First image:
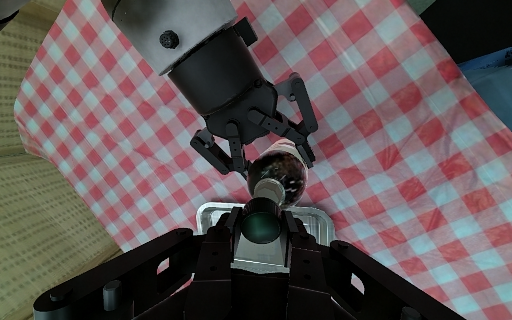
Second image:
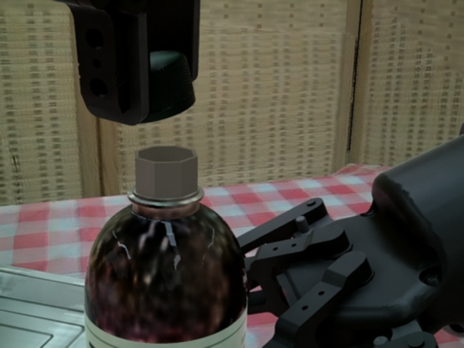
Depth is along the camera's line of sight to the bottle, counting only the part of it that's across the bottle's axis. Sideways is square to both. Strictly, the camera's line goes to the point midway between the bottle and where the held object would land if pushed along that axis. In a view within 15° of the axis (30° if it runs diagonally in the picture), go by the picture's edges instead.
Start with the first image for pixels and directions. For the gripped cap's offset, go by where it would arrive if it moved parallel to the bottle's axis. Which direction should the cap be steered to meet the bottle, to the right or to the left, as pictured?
It should be steered to the left.
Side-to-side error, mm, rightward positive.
2 mm
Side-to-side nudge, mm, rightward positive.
-2 mm
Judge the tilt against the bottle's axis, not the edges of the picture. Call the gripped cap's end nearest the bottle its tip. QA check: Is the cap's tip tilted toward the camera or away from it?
The tip is tilted 4° toward the camera.
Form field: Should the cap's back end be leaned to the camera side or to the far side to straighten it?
The back end should be leaned 4° to the camera side.
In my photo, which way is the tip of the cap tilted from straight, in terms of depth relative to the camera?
Toward the camera
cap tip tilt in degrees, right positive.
-14
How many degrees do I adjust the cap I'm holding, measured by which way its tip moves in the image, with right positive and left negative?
14°
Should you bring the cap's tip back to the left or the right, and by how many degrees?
The right, 14°
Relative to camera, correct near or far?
Near
